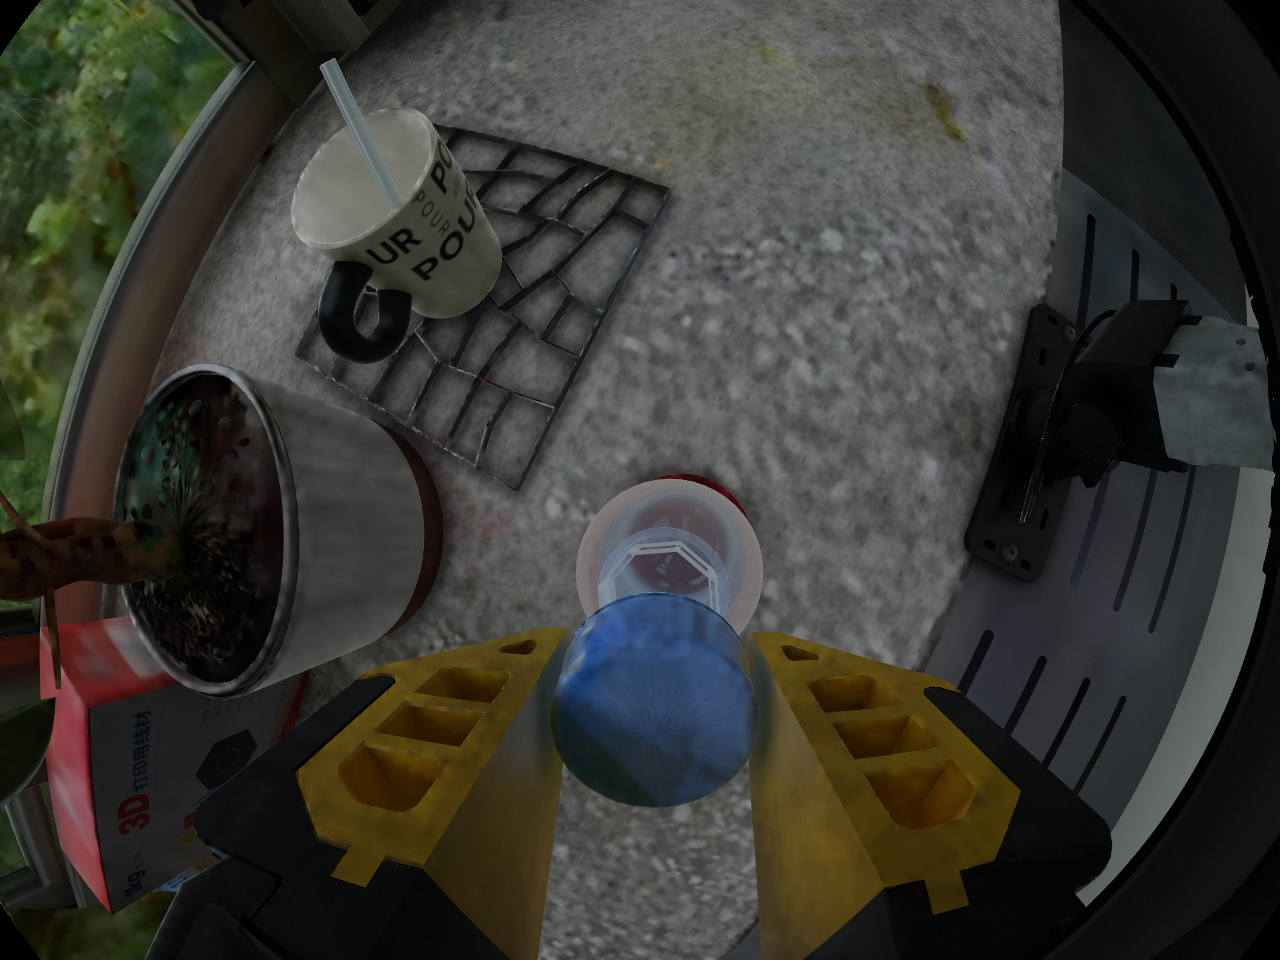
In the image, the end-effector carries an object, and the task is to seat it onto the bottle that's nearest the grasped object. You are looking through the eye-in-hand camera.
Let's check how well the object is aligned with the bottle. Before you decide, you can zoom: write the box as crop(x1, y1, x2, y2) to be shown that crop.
crop(460, 490, 840, 870)
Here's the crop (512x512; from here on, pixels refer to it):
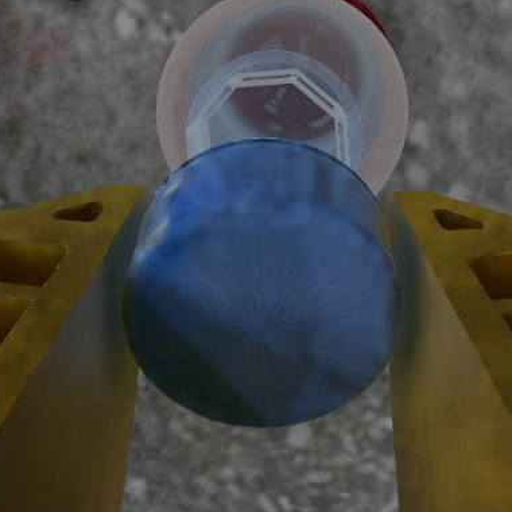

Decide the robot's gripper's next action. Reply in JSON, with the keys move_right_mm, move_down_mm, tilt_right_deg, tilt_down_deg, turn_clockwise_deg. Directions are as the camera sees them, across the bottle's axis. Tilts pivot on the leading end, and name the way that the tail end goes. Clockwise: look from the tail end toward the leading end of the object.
{"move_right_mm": -0.6, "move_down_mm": -9.5, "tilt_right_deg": -3, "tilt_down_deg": -10, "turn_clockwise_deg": 0}
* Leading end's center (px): (263, 250)
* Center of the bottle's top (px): (267, 157)
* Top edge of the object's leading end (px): (264, 134)
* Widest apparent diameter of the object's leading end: 246 px
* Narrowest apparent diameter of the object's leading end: 214 px
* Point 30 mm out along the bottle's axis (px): (252, 202)
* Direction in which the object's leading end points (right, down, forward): [0.04, -0.10, 0.99]
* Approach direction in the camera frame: [0.09, 0.07, 0.99]

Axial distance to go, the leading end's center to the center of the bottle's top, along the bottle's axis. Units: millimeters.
Can't tell exactly when looking along the axis: roughly 14 to 27 mm. A look from the side would help.
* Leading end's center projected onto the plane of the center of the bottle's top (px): (271, 216)
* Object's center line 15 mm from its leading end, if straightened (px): (255, 290)
